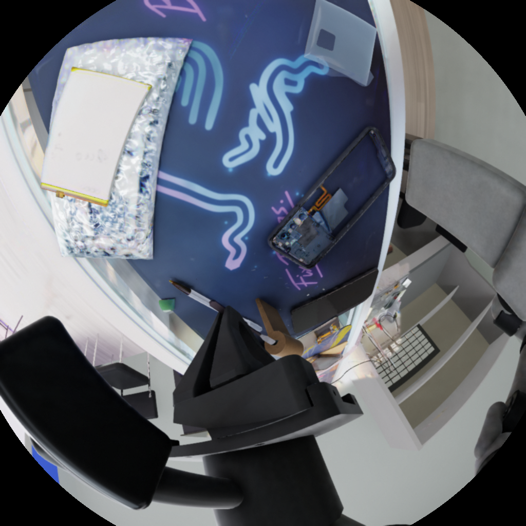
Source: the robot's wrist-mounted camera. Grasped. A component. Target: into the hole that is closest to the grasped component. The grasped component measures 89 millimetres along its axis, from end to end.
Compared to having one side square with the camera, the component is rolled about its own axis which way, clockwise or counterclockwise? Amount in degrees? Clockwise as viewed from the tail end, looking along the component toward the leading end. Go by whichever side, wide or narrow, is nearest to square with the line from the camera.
Can't tell exactly from this view: somewhere between 54.0° clockwise and 7.0° clockwise. I'd look again from closer, or from another side.
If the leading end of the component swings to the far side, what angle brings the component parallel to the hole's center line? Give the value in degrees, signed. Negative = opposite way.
1.4
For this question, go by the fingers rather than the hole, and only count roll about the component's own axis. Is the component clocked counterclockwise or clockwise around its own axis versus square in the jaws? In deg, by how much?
Unclear from this view: probably between 10.0° clockwise and 37.0° counterclockwise. A closer look or another angle would help.
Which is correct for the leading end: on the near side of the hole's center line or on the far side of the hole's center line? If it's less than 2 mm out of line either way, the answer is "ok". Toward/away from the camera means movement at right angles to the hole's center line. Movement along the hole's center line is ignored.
Near side
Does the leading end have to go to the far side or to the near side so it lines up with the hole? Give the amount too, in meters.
Far side, 0.0056 m
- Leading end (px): (273, 343)
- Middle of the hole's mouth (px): (274, 342)
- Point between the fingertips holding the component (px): (229, 312)
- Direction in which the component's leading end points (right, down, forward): [0.53, 0.59, 0.61]
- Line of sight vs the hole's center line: 33.5°
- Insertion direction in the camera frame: [0.56, 0.50, 0.67]
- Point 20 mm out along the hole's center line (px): (264, 338)
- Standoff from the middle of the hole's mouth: 0.0095 m
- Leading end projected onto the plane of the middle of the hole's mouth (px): (278, 345)
